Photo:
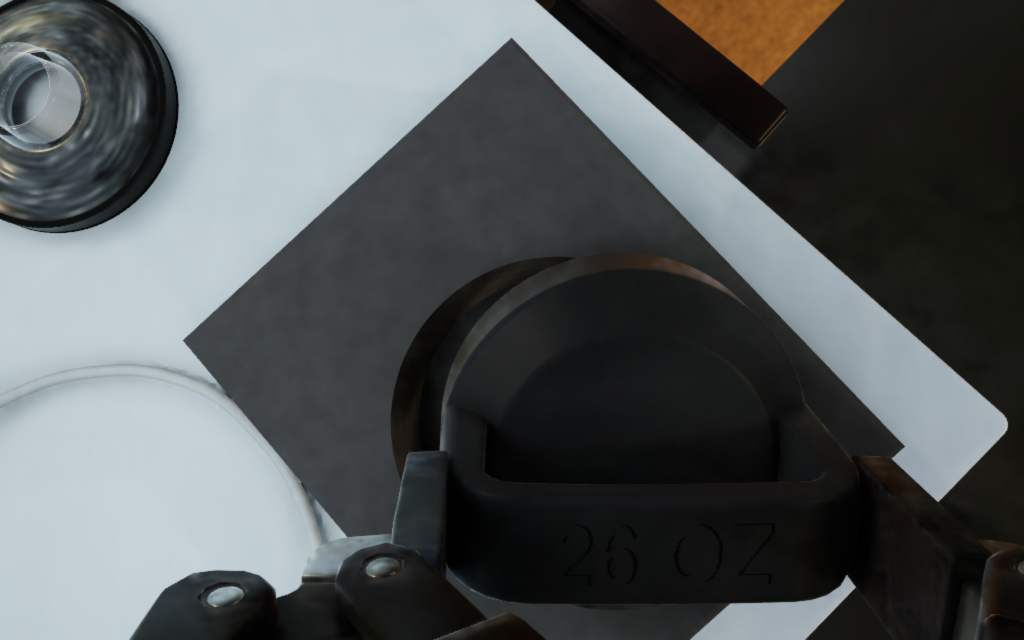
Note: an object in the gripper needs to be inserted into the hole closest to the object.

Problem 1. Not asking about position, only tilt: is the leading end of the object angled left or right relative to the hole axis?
left
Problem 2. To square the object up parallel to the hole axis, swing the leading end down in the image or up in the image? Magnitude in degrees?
down, 21 deg
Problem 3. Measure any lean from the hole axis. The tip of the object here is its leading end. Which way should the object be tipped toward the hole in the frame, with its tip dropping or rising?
dropping
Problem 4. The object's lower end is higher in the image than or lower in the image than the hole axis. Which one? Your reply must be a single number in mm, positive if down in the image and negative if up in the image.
-0.8
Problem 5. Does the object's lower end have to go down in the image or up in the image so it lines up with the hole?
down
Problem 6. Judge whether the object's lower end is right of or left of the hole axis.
right
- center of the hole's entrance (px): (554, 422)
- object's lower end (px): (614, 420)
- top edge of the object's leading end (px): (622, 251)
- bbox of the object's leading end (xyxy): [441, 251, 783, 572]
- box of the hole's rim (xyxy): [391, 257, 724, 591]
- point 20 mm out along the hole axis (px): (549, 425)
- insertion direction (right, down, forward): [0.10, 0.08, 0.99]
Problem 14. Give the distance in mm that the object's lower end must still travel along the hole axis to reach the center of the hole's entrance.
Can't tell exactly from nearly end-on: about 0 to 17 mm. A look from the side would settle it.
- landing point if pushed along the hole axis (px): (613, 419)
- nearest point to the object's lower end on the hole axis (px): (551, 424)
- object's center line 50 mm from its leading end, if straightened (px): (616, 429)
